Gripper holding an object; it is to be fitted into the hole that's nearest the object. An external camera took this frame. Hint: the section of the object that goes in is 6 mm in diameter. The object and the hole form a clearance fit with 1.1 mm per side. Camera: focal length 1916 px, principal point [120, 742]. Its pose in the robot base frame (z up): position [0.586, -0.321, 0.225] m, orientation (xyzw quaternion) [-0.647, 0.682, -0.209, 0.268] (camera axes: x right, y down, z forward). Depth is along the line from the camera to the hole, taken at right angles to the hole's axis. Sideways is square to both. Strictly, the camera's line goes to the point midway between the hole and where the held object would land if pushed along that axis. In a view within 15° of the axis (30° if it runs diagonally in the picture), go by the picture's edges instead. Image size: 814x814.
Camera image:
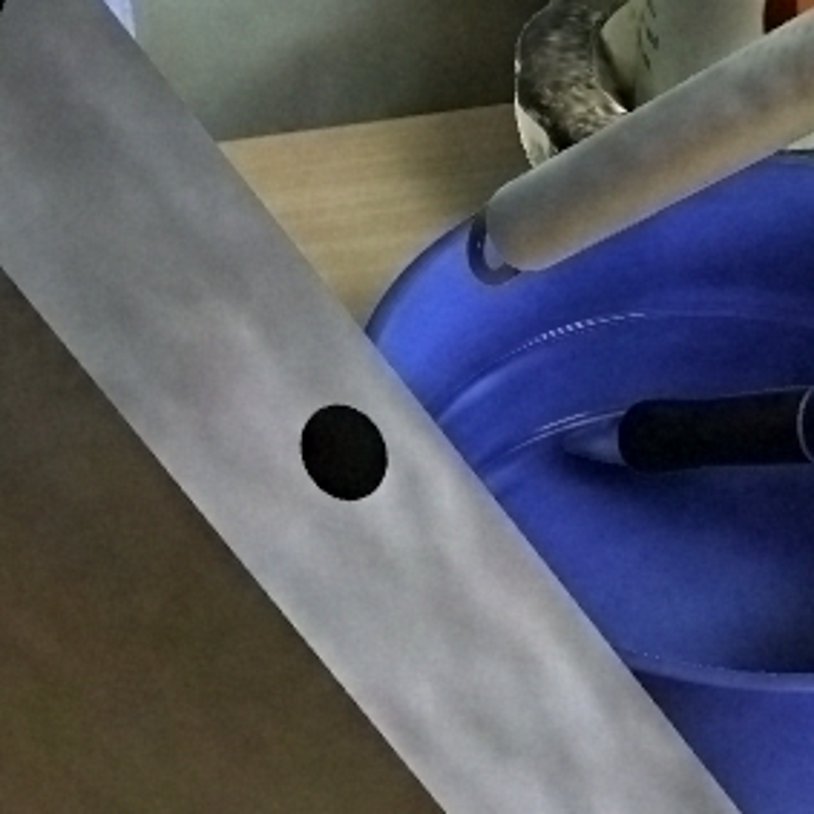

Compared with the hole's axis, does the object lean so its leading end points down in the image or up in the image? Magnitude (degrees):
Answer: 4° up
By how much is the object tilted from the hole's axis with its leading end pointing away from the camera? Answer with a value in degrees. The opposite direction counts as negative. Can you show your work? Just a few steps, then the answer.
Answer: Leading end at [469, 256]
20 mm back along its center line: [690, 137]
If it were straight, that would be at [661, 125]
The difference has a component of 20.3 px away from the camera
At about 12.85 px/mm, that's 20.3 / 12.85 = 1.6 mm
Its back end leans asin(1.6 / 20) = 5° that way, so its leading end points towards the camera
=> -5
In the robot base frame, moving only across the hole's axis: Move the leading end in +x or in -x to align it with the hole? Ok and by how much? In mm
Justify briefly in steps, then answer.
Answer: Move down in the image ≈ 7.3 mm, along [-0.60, -0.46, -0.65]
Move away from the camera ≈ 3.2 mm, along [0.64, -0.76, -0.06]
x: 7.3 × -0.6 + 3.2 × 0.64 = -2.3 mm
=> 2.3 mm -x
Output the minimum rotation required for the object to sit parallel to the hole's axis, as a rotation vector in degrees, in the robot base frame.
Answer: [-5, 1, -3]
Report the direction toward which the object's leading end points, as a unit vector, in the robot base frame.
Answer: [0.46, 0.55, -0.70]
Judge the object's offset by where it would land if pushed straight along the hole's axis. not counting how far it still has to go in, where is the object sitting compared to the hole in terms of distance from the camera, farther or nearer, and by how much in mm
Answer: nearer, 3.2 mm
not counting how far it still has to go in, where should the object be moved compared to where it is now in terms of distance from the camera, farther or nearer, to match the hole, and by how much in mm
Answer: farther, 3.2 mm
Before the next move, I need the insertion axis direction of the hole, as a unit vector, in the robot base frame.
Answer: [0.47, 0.45, -0.76]
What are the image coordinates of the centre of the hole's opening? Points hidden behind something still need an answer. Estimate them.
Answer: [344, 452]
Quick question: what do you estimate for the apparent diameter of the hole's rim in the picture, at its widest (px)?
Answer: 99
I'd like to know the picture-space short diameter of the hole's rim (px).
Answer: 83
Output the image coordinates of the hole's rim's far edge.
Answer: [379, 429]
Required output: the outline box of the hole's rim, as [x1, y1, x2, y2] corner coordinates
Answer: [300, 404, 387, 500]
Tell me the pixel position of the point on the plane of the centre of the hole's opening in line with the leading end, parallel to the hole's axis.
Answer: [270, 393]
